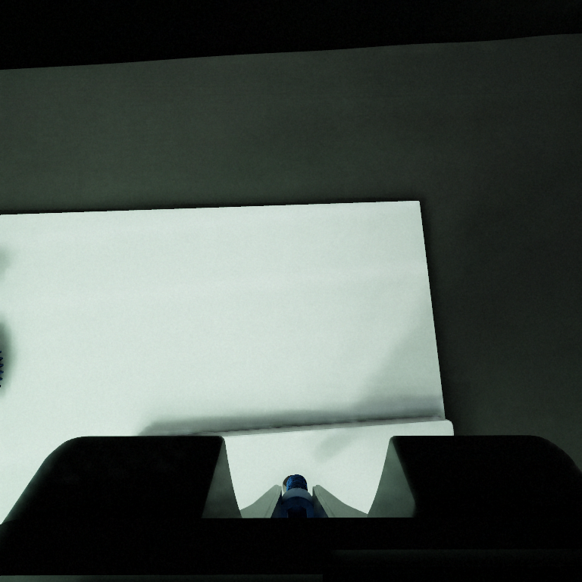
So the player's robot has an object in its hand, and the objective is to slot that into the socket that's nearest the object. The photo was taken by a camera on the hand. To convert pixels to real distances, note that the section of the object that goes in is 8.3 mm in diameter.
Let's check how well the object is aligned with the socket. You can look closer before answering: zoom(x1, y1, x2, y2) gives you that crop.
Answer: zoom(230, 450, 330, 550)
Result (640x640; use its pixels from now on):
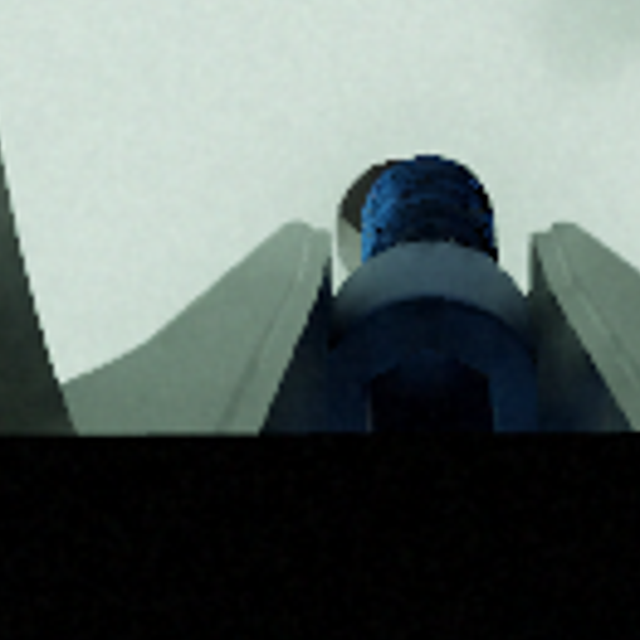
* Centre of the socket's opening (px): (403,228)
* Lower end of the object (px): (428,218)
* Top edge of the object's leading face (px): (428,150)
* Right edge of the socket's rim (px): (470,227)
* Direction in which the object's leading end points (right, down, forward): [0.02, 0.09, 1.00]
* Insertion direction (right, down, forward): [-0.06, 0.17, 0.98]
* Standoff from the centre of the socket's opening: 16 mm
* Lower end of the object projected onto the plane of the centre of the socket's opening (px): (410,155)
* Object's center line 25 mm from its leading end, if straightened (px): (464,346)
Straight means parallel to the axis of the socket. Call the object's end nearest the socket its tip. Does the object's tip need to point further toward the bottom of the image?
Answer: Yes
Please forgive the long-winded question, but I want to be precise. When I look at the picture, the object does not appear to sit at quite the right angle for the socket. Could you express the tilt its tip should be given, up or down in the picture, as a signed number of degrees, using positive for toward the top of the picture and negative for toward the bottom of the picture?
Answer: -5°
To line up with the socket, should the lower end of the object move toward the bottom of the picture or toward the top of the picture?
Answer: Down
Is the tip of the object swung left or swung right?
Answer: It's swung right.
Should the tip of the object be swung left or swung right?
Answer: It should be swung left.
